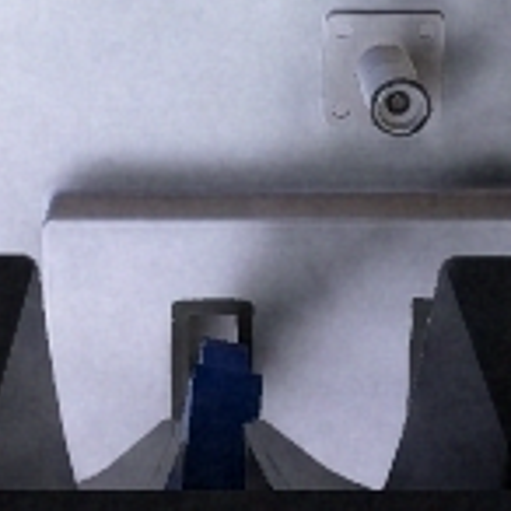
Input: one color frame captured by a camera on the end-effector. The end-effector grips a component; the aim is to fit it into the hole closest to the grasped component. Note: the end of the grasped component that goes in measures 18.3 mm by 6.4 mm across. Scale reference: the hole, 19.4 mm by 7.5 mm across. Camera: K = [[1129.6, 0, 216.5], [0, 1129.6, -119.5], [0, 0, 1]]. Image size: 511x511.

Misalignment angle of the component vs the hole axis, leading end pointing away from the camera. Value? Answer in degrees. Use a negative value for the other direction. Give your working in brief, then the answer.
If it were straight, the component would be seen about 35° from end-on
It's seen about 31° from end-on
Its tail end leans 35 - 31 = 4° closer to the camera, so its leading end points farther from the camera
=> +4

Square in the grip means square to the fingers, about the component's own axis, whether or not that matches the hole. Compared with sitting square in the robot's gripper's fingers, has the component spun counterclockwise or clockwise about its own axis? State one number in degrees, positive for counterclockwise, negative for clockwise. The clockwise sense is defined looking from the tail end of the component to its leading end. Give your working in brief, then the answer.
Across its leading end, its midline runs from [192, 396] to [236, 404]
Square in the fingers, that would run from [191, 399] to [236, 400]
So it's rolled about 10° clockwise
=> -10

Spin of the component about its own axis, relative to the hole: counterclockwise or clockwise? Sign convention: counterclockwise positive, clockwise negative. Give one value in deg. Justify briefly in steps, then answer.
Across its leading end, its midline runs from [192, 396] to [236, 404]
Matched to the hole, that would run from [191, 399] to [236, 400]
So it's rolled about 10° clockwise
=> -10

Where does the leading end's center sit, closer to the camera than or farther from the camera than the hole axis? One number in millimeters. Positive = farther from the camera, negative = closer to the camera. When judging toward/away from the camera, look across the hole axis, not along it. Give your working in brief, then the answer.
Leading end at [214, 400], hole at [212, 373]
Gap along the axis ≈ 7.1 mm
Pushed straight in, it lands at [214, 370]
Its miss has a component of 3.8 px closer to the camera
Scale that way ≈ 6.04 px/mm
Offset = 3.8 / 6.04 = 0.6 mm
=> -0.6

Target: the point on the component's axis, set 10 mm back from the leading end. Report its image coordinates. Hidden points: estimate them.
[213, 442]

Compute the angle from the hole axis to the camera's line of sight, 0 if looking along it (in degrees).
34

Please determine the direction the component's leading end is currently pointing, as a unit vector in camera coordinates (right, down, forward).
[0.00, -0.12, 0.99]

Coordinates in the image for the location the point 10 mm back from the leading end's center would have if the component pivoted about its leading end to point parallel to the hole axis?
[214, 447]

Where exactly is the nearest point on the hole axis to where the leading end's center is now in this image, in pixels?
[212, 404]
